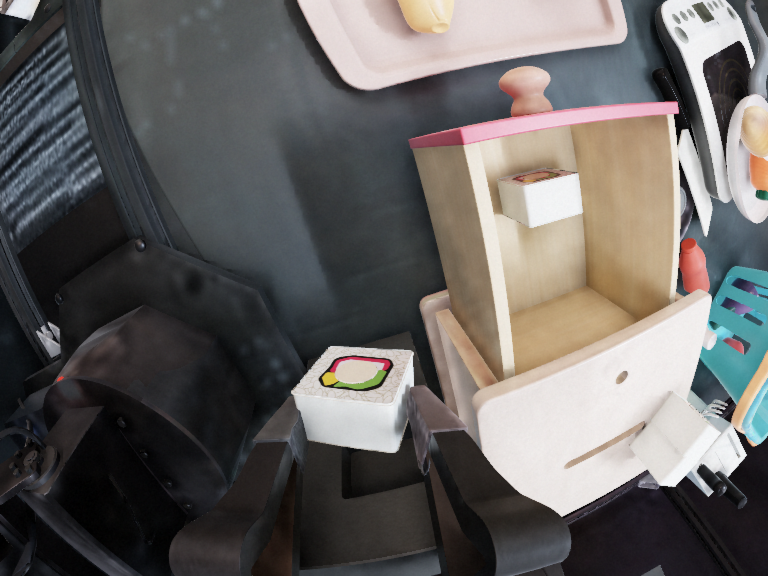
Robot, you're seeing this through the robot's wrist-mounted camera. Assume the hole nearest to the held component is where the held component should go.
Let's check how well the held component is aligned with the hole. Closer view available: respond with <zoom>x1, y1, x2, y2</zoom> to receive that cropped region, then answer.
<zoom>260, 350, 460, 550</zoom>
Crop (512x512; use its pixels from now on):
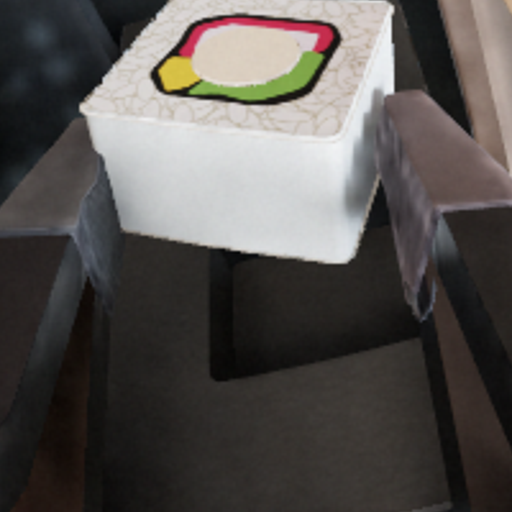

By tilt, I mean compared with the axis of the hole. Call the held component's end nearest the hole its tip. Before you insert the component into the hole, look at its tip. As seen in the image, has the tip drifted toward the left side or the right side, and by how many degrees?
The left side, 13 degrees

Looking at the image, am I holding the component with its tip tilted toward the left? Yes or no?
Yes

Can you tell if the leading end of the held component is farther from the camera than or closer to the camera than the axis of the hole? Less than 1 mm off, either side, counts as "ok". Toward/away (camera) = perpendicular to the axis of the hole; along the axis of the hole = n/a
ok

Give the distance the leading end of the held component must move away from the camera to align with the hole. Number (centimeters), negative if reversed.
0.00

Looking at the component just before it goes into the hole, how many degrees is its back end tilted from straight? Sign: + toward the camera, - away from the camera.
-2°

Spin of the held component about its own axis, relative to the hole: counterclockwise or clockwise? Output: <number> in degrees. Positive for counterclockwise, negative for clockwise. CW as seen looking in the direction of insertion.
-19

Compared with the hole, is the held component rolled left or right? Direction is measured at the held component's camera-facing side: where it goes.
left

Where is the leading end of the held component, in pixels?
(262, 171)

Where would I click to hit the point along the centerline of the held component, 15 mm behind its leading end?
(251, 93)

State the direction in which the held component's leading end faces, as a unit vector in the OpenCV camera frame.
[0.08, 0.95, 0.30]

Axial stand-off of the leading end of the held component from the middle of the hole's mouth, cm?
2.74 cm

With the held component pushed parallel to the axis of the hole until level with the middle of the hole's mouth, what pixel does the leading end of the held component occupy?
(311, 274)

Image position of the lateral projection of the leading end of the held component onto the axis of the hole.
(261, 172)
